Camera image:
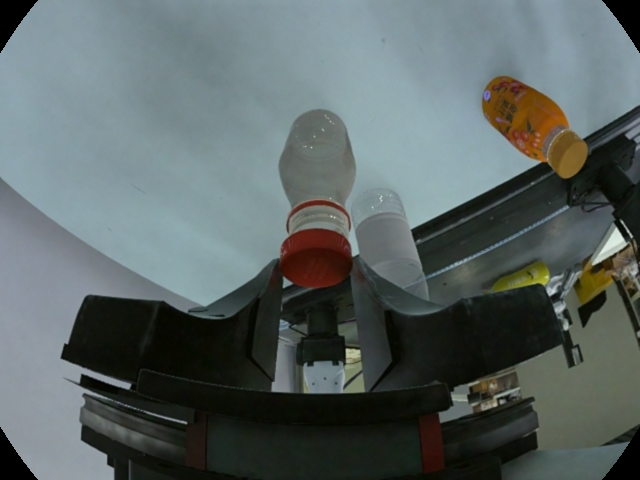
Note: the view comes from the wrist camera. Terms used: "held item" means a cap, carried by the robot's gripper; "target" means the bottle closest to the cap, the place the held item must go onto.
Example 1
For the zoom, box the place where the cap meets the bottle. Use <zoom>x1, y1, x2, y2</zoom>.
<zoom>270, 190, 390, 310</zoom>
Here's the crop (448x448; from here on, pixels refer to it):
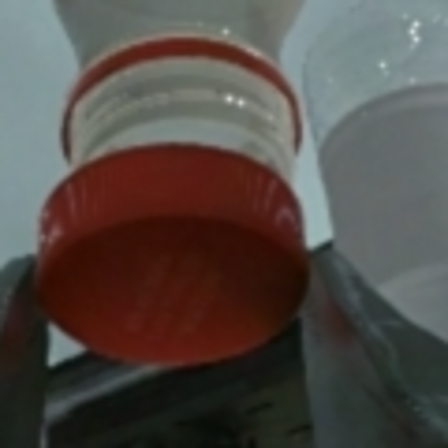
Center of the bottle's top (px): (183, 193)
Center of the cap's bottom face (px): (171, 233)
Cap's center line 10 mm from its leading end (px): (173, 288)
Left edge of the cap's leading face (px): (38, 237)
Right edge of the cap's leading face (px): (304, 229)
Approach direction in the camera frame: [-0.03, -0.77, 0.64]
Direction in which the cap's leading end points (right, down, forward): [-0.03, -0.76, 0.65]
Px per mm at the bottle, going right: 6.3
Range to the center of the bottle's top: 15.1 cm
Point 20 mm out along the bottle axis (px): (187, 299)
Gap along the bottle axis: 0.0096 m
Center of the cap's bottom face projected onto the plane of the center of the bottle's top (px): (170, 184)
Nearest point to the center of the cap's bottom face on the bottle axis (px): (185, 242)
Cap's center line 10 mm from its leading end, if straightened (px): (172, 289)
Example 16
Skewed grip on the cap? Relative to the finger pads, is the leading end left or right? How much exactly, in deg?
0 degrees
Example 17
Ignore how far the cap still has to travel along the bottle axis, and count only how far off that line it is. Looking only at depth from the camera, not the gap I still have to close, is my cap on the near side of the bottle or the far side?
It's on the near side.
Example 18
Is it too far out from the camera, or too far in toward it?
Too far in toward the camera, 2.2 mm.
